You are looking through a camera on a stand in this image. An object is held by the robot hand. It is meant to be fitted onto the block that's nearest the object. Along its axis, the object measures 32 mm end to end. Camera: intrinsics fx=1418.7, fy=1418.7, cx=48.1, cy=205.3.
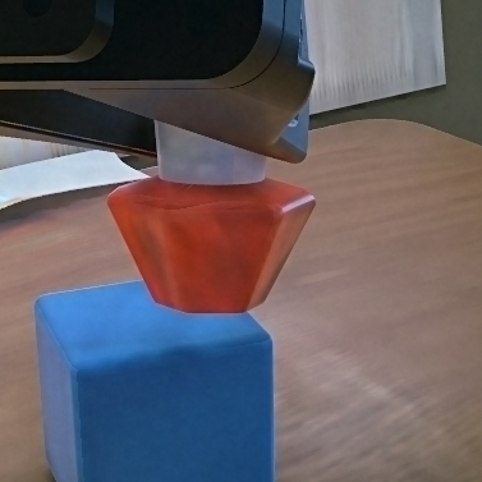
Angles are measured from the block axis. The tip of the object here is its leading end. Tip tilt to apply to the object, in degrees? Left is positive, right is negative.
-3°
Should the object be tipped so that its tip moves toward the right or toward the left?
Its tip should move toward the right.
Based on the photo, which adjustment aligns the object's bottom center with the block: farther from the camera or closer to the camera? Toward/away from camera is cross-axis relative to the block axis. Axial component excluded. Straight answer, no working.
farther
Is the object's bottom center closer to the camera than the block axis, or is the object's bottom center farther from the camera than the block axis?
closer
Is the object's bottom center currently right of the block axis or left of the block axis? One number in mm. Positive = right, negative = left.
8.9
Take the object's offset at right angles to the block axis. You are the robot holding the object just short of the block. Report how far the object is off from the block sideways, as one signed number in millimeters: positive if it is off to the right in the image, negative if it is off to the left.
+8.9 mm
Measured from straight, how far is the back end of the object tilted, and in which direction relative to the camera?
12°, away from the camera
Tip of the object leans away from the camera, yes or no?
No
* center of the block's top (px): [148, 313]
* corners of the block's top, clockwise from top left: [31, 292], [212, 265], [275, 335], [73, 368]
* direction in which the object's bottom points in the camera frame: [0.00, 0.99, 0.15]
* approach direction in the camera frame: [0.07, 0.94, 0.34]
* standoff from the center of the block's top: 8.6 mm
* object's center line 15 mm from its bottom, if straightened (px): [205, 203]
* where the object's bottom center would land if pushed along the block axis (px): [210, 359]
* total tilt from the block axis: 12°
